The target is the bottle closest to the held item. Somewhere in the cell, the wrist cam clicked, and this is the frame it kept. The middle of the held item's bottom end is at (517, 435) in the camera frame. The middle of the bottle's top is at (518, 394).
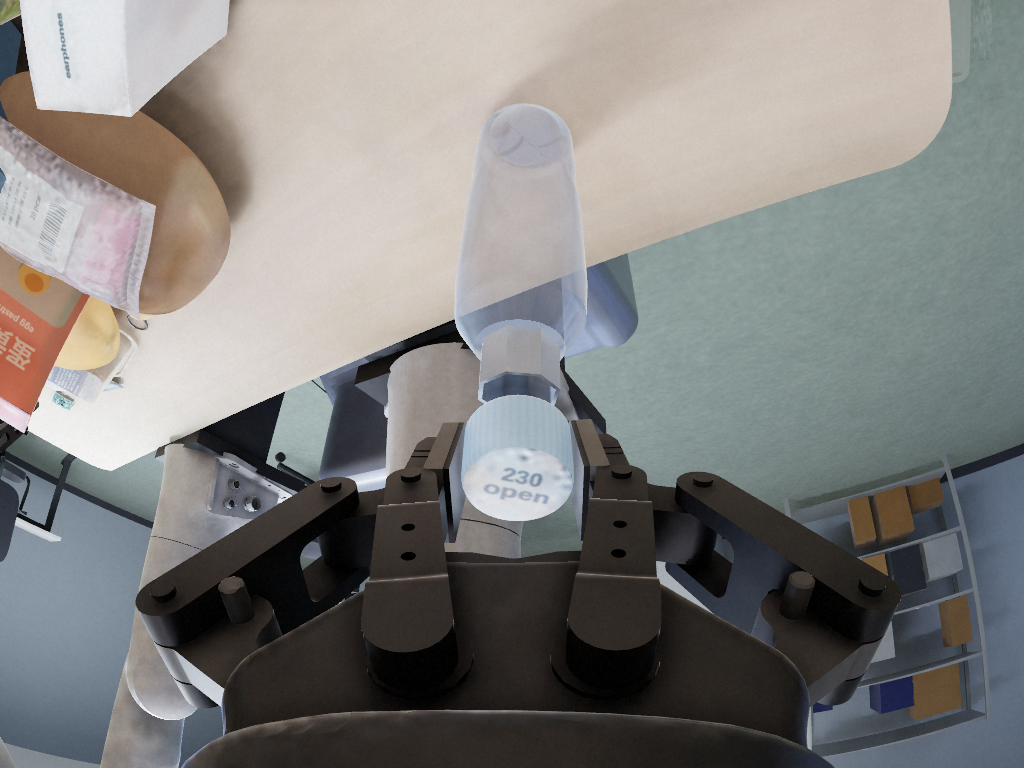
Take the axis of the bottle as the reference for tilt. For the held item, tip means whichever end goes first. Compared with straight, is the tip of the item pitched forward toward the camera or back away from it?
The tip is pitched back away from the camera.
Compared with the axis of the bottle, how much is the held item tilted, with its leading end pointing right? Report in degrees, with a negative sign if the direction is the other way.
-1
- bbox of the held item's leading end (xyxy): [464, 393, 570, 472]
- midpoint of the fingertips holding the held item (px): (518, 457)
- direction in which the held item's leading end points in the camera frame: [0.01, -0.58, 0.81]
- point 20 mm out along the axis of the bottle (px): (516, 449)
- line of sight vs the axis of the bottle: 59°
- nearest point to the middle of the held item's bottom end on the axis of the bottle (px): (517, 435)
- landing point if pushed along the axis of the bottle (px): (518, 394)
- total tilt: 22°
